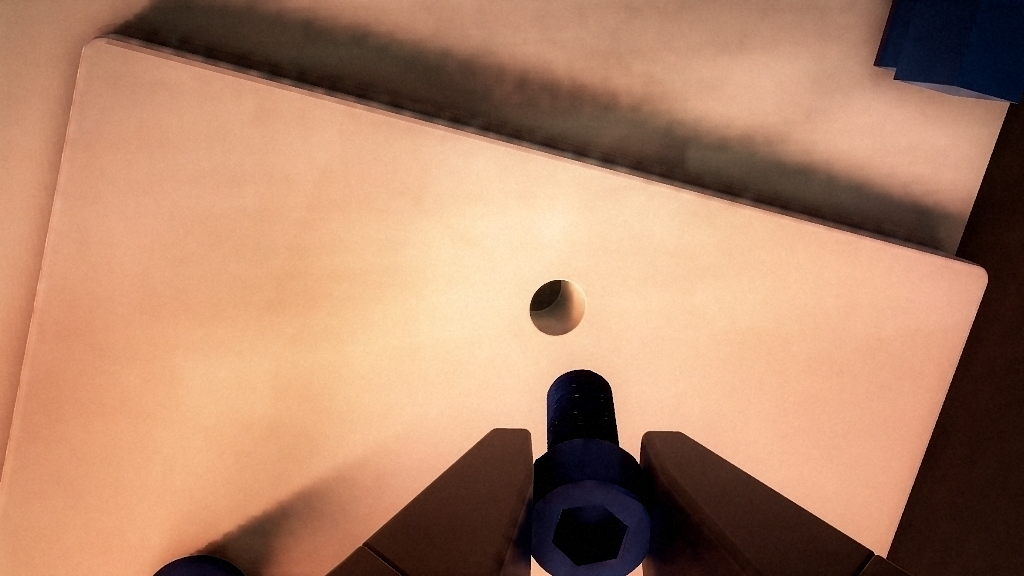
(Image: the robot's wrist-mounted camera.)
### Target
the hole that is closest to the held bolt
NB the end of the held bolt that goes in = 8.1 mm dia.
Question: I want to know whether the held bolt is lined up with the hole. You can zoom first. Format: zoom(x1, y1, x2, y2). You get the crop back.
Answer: zoom(470, 140, 890, 560)
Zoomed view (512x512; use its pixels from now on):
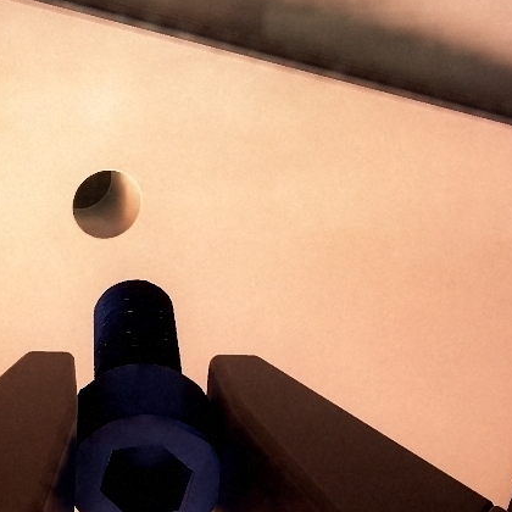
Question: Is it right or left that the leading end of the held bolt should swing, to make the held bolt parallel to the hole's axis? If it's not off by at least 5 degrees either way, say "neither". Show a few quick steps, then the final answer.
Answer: Leading end at (133, 312)
20 mm back along its center line: (141, 423)
If it were straight, that would be at (200, 393)
The difference has a component of 56.0 px left
At about 11.15 px/mm, that's 56.0 / 11.15 = 5.0 mm
Its rear end leans asin(5.0 / 20) = 14° that way, so its leading end points right
Answer: left
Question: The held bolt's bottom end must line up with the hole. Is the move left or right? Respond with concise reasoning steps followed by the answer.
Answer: Leading end at (133, 312), hole at (107, 204)
Gap along the axis ≈ 36.6 mm
Pushed straight in, it lands at (50, 213)
Its miss has a component of 56.5 px left
Scale that way ≈ 7.55 px/mm
Offset = 56.5 / 7.55 = 7.5 mm
Answer: right
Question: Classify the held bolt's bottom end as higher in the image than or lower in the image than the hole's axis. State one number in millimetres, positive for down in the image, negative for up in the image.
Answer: +0.6
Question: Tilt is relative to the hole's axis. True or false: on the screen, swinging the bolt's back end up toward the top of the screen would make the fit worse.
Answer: False
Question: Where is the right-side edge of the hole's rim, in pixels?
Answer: (140, 202)
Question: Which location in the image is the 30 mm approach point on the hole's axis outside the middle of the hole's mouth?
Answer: (182, 279)
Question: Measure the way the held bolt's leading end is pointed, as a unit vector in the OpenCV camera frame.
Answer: [0.03, -0.38, 0.92]
